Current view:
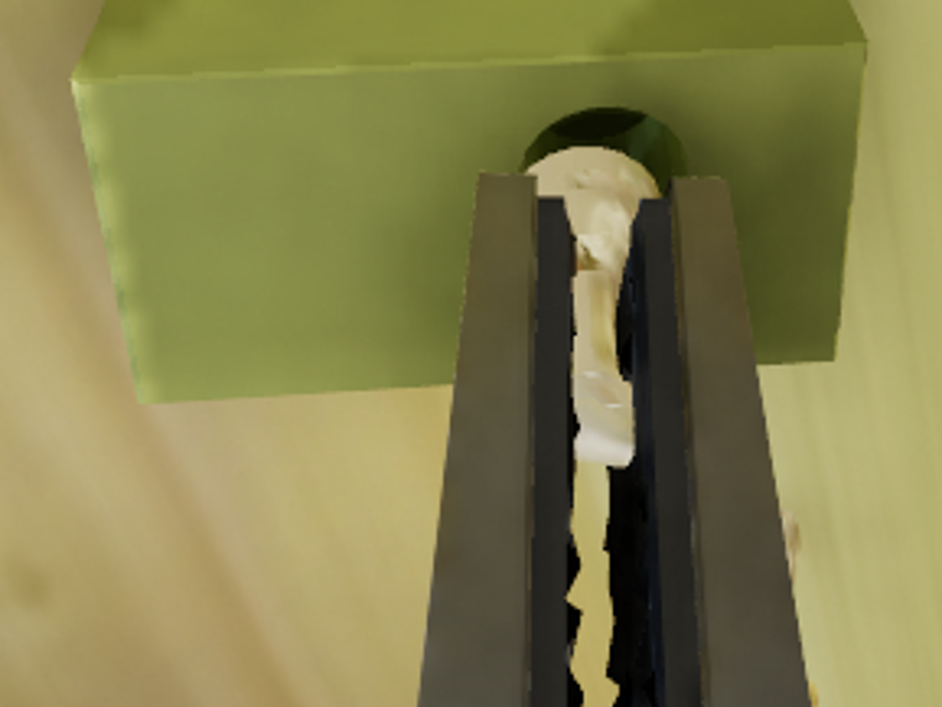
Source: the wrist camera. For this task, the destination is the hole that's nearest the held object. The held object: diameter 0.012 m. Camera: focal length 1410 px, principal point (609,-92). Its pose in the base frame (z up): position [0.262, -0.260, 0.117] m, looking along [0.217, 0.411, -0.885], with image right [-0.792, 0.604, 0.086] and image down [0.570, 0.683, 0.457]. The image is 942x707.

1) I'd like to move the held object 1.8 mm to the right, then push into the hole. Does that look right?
Yes. It's already straight, so go ahead.

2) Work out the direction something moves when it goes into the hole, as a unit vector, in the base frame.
[0.00, 0.00, -1.00]

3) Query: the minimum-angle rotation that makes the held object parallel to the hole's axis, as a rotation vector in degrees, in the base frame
[-2, -1, 0]

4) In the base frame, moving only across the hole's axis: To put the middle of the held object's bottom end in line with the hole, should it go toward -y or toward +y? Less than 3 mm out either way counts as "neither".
neither
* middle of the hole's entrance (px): (604,177)
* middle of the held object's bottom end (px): (585,209)
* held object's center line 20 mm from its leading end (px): (597,399)
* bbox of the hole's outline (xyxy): [518, 106, 689, 245]
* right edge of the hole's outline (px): (689,167)
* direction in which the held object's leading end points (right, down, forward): [-0.05, -0.43, 0.90]
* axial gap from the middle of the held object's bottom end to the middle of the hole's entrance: 4.1 mm
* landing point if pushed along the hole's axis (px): (582,176)
